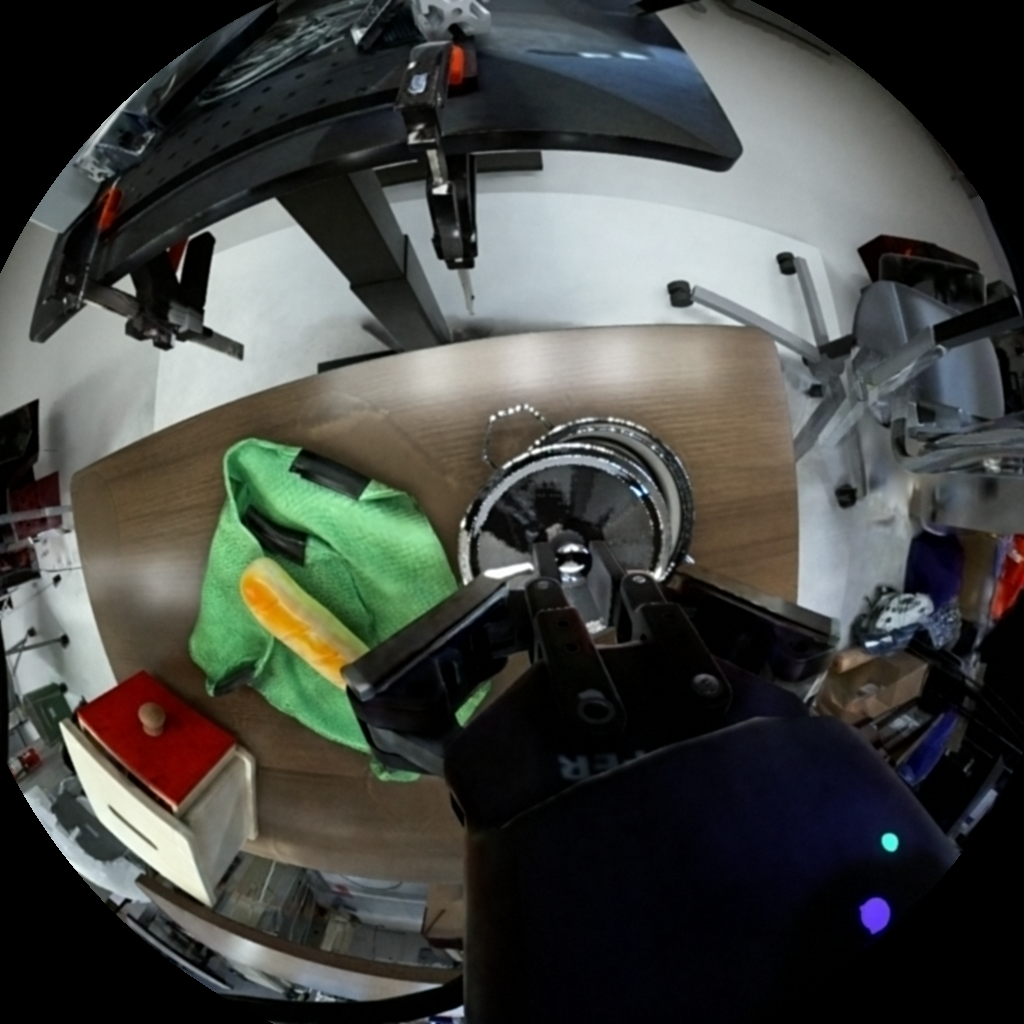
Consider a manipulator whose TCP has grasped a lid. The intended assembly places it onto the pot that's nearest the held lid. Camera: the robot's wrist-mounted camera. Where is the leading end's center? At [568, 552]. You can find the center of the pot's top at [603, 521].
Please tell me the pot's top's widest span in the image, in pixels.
202

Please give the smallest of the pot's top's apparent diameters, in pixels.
192

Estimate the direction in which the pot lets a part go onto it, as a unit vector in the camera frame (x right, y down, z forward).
[-0.02, -0.10, 0.99]

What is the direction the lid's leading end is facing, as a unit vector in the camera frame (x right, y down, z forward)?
[-0.02, -0.30, 0.95]

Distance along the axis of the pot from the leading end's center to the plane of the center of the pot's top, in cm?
1.26 cm

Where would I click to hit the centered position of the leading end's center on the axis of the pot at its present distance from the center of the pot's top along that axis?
[610, 524]

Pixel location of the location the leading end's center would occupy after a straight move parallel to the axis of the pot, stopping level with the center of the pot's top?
[564, 547]

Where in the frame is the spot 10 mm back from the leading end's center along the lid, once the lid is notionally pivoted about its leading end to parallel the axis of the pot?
[572, 557]

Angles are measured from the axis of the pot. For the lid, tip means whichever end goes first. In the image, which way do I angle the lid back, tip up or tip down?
Tip down

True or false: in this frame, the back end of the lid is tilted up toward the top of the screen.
False

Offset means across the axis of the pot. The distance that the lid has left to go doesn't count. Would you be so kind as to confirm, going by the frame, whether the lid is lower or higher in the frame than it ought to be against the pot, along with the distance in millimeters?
Lower, 12.5 mm

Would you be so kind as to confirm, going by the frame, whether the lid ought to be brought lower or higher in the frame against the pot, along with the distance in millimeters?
Higher, 12.5 mm
